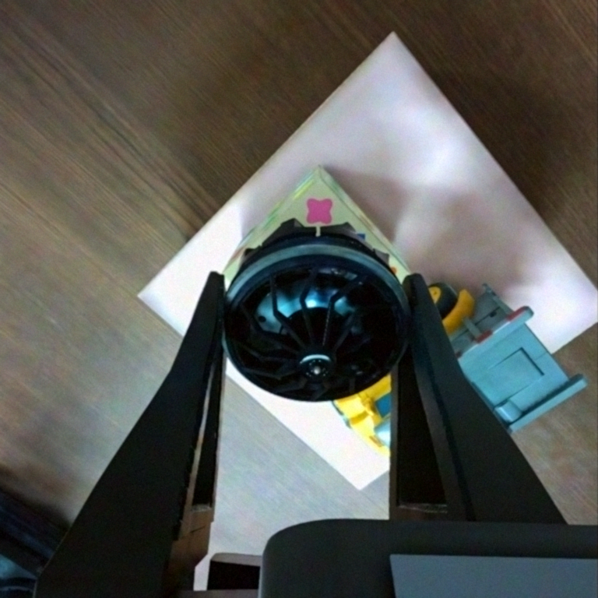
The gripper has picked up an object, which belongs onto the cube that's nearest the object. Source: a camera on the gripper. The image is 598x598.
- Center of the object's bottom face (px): (314, 287)
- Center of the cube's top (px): (317, 277)
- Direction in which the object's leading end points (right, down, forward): [0.00, -0.55, 0.84]
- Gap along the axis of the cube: 40.2 mm
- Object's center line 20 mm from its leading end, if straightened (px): (314, 312)
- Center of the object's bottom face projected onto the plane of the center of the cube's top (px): (314, 253)
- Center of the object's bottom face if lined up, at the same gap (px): (318, 316)
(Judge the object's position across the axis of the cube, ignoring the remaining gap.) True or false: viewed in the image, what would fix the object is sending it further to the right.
True
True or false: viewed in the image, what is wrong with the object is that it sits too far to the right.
False
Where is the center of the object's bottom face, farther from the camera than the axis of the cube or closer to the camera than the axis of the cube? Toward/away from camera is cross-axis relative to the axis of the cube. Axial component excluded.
Closer
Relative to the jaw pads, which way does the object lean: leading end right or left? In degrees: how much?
1.2 degrees right
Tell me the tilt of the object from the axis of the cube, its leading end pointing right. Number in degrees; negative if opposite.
-1.0
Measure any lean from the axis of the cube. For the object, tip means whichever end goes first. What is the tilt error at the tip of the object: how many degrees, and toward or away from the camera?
12.5° toward the camera
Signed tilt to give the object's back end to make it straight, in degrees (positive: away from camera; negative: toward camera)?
-12.5°
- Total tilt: 12.6 degrees
